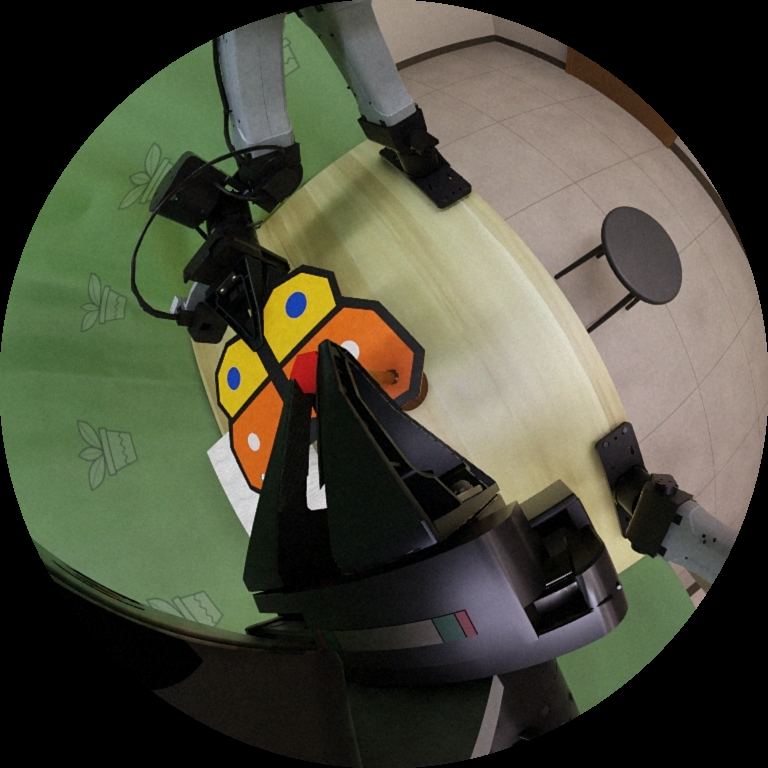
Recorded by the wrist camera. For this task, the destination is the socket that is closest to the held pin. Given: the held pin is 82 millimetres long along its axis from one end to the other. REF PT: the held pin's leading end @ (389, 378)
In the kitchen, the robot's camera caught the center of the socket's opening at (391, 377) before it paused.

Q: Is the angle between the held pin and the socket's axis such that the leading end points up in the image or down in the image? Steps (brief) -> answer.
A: Leading end at (389, 378)
50 mm back along its center line: (350, 375)
If it were straight, that would be at (355, 379)
The difference has a component of 3.8 px up in the image
At about 2.15 px/mm, that's 3.8 / 2.15 = 1.8 mm
Its rear end leans asin(1.8 / 50) = 2° that way, so its leading end points down in the image
Answer: Down
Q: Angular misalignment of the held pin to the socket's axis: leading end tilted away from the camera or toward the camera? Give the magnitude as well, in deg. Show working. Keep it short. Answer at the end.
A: Leading end at (389, 378)
50 mm back along its center line: (350, 375)
If it were straight, that would be at (355, 379)
The difference has a component of 5.6 px away from the camera
At about 1.92 px/mm, that's 5.6 / 1.92 = 2.9 mm
Its rear end leans asin(2.9 / 50) = 3° that way, so its leading end points toward the camera
Answer: Toward, 3°
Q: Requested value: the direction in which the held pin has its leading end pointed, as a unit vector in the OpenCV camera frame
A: [0.39, 0.00, 0.92]
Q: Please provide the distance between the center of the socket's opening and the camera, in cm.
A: 17.0 cm
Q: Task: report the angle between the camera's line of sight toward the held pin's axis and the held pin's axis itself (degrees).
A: 22°
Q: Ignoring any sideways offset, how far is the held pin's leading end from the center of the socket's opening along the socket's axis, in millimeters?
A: 0.7 mm
